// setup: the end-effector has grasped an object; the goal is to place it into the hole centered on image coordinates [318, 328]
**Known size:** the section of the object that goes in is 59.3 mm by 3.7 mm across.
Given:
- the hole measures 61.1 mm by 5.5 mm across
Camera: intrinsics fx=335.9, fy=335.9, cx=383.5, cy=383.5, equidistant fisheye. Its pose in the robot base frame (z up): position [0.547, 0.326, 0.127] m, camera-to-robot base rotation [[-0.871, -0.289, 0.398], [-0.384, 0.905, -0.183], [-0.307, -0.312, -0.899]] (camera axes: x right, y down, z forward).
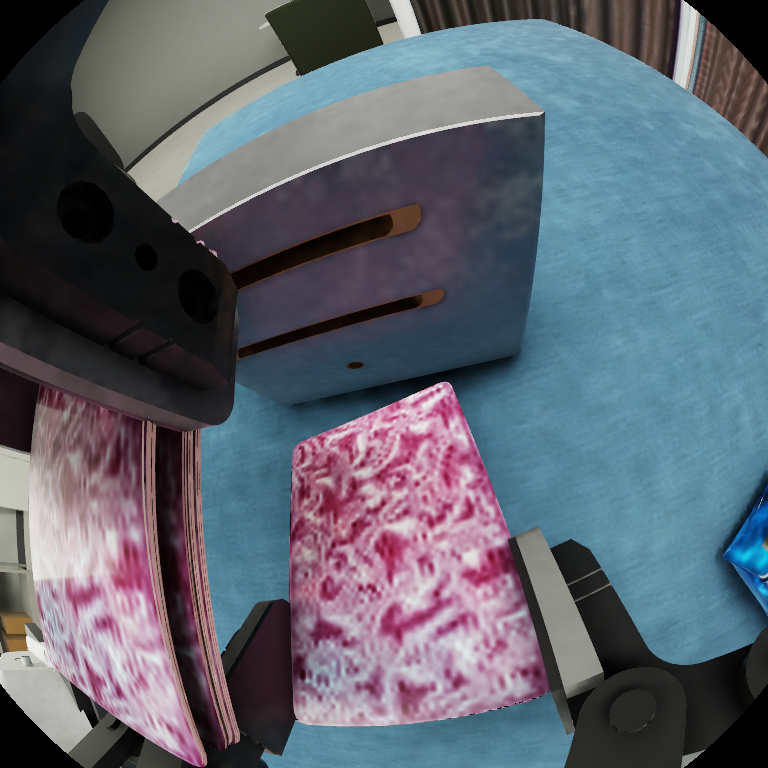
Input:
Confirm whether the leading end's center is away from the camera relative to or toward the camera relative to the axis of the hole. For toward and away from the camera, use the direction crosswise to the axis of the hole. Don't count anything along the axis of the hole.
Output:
away
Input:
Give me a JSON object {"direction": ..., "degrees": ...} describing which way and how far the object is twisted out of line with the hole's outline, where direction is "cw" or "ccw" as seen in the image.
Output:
{"direction": "ccw", "degrees": 4}
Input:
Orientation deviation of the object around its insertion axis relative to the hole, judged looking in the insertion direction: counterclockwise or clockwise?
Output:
counterclockwise
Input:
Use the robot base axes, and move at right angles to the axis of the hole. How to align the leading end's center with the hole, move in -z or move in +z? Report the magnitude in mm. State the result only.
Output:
+z, 25.1 mm
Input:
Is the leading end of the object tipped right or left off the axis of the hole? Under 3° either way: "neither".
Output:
neither
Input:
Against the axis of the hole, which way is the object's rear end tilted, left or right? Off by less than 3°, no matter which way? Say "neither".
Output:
neither
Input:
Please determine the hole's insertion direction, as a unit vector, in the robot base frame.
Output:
[0.51, -0.86, 0.00]
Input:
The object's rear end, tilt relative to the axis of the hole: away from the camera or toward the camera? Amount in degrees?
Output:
toward, 28°
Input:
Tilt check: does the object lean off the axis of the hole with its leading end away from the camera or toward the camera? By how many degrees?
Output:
away, 28°
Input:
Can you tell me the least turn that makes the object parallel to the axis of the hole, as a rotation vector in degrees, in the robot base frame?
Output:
[-22, -13, -10]
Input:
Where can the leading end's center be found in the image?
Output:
(365, 418)
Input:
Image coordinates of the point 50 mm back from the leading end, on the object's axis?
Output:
(385, 570)
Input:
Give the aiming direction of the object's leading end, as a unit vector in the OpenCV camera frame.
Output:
[-0.13, -0.65, 0.75]
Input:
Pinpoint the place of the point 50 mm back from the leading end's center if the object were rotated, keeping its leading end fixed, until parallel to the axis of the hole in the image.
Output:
(383, 575)
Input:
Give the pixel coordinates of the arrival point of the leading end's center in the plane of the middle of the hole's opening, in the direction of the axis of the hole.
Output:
(359, 359)
